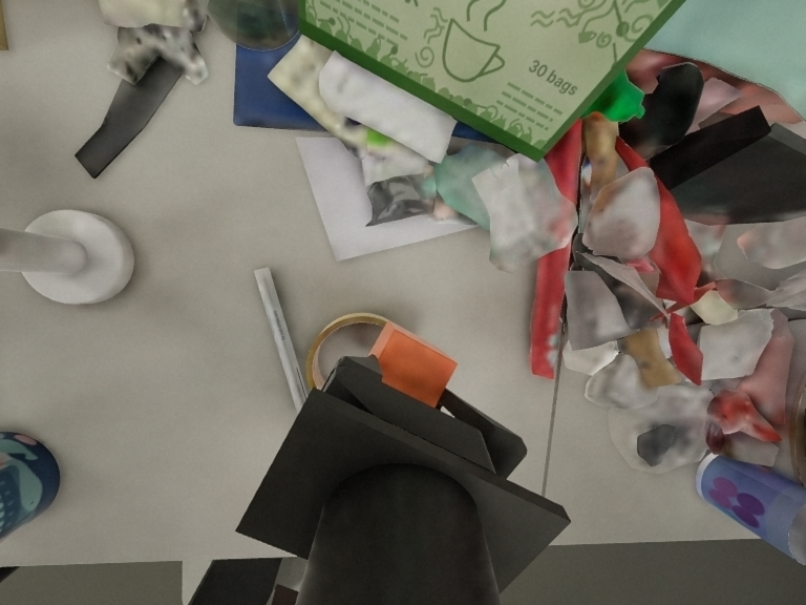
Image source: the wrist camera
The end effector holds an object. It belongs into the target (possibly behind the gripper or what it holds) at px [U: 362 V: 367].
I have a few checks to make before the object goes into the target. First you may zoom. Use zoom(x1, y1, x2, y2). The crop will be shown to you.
zoom(240, 230, 550, 540)
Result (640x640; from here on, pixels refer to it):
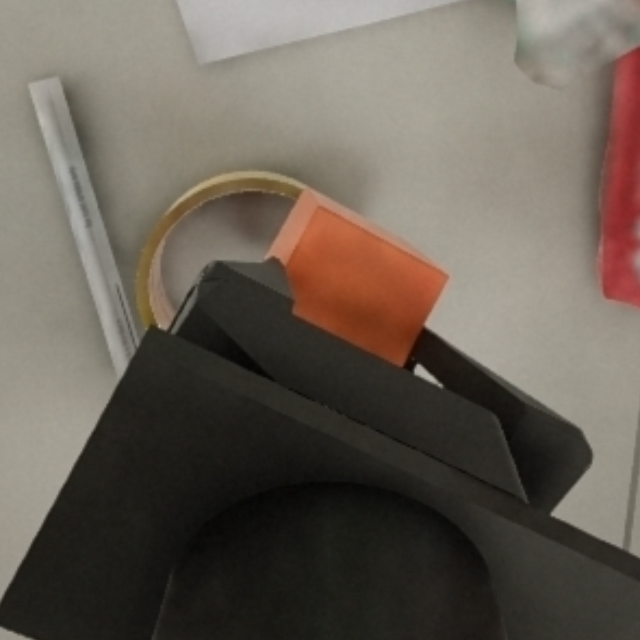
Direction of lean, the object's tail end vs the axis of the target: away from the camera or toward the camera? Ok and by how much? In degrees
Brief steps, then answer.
If it were straight, the object would be seen about 16° from end-on
It's seen about 16° from end-on
Its tail end leans 16 - 16 = 0°
So: 0 deg
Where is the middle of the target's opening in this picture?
(251, 283)
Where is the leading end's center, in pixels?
(327, 270)
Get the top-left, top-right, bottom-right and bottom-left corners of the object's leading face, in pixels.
(303, 184), (411, 241), (349, 354), (240, 300)
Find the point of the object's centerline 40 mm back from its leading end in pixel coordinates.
(341, 302)
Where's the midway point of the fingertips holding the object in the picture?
(334, 303)
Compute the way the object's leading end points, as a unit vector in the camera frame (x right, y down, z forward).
[-0.13, -0.06, 0.99]
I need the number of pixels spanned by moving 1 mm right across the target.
2.6
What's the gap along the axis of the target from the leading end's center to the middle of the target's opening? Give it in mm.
Unclear from this far: about 0 to 12 mm. A closer look would settle it.
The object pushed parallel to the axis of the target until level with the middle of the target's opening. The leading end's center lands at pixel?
(325, 267)
